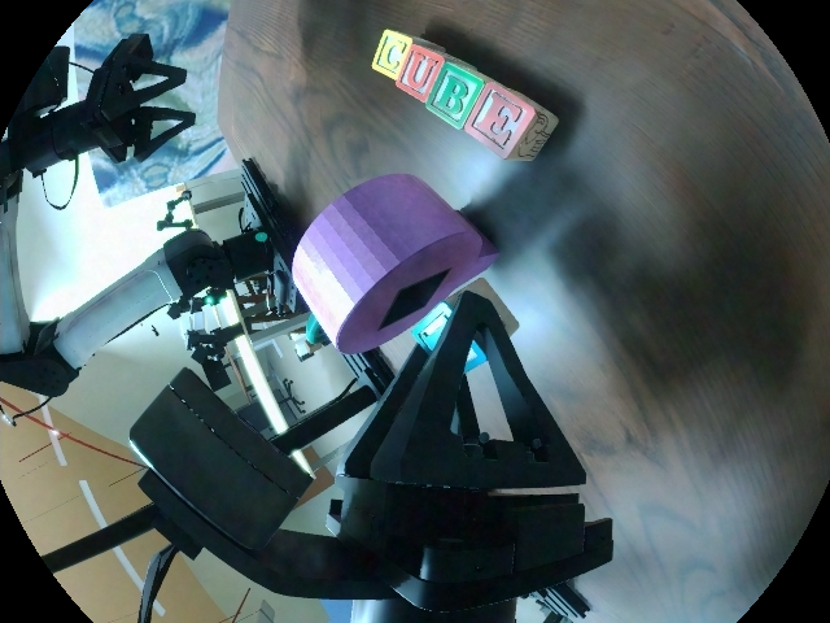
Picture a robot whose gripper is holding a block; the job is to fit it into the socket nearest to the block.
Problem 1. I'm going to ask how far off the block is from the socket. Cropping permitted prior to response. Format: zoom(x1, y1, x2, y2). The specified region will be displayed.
zoom(330, 220, 510, 400)
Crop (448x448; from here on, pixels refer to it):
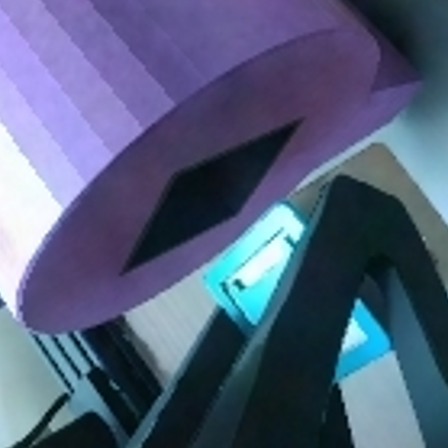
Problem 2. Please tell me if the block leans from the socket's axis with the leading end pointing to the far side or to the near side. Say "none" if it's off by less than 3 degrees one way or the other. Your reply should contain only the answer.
Near side
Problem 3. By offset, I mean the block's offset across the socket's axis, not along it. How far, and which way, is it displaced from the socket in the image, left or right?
10 mm right
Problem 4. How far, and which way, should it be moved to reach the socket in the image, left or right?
10 mm left
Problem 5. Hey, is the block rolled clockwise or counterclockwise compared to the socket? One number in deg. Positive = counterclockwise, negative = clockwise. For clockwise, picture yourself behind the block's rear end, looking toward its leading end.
-2
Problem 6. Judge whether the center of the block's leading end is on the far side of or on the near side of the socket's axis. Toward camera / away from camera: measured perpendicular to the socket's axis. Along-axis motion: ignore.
Near side
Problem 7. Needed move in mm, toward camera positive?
-5 mm
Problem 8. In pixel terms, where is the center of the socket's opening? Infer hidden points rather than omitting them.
x=210, y=197
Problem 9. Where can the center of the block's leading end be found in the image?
x=289, y=206
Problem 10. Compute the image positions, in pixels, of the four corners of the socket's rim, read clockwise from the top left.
x=177, y=176, x=296, y=124, x=235, y=214, x=126, y=269
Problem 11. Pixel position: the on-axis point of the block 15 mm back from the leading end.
x=339, y=272
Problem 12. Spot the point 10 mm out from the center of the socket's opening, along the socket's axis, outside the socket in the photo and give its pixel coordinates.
x=241, y=237
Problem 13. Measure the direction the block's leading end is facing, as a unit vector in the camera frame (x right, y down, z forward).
[-0.60, -0.79, 0.13]
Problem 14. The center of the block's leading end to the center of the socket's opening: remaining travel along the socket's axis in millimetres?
12 mm
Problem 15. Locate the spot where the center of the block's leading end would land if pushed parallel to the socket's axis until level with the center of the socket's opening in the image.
x=247, y=156
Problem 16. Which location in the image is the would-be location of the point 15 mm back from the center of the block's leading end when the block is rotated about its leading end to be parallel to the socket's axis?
x=341, y=269
